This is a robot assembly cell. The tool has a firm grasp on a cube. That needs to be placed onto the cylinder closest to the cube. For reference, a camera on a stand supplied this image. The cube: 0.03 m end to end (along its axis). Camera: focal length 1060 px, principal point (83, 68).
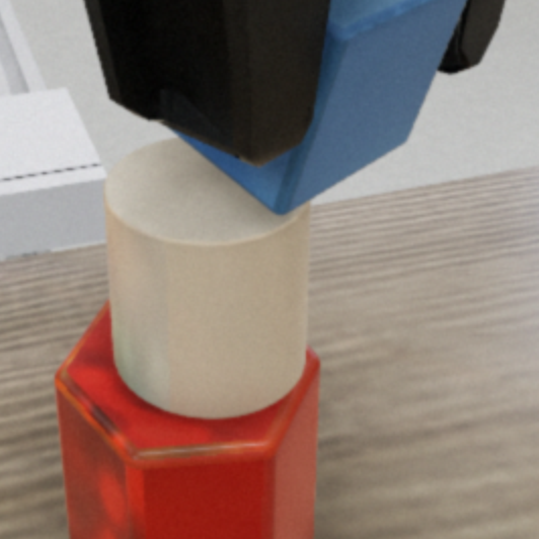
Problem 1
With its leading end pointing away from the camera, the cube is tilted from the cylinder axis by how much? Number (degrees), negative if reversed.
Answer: 11

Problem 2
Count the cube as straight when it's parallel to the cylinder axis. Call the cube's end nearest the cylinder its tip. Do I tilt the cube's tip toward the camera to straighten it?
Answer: Yes.

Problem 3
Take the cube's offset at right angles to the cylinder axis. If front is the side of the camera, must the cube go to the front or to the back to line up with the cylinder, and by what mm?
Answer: To the front, 10 mm.

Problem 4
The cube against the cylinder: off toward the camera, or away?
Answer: away

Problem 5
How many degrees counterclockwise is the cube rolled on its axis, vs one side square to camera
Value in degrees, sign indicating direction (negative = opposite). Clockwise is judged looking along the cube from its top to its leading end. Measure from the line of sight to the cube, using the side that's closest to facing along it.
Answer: -30

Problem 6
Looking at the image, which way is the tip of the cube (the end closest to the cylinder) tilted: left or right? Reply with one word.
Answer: left

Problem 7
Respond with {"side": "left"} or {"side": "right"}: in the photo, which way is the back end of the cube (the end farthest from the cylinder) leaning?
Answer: {"side": "right"}
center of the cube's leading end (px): (271, 123)
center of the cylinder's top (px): (205, 182)
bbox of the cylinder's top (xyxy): [102, 133, 311, 241]
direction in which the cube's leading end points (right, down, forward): [-0.14, 0.79, 0.60]
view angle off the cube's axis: 53°
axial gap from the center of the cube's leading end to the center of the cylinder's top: 4 mm
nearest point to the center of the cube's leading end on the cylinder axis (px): (205, 155)
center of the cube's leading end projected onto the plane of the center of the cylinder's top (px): (271, 149)
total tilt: 17°
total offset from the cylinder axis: 13 mm
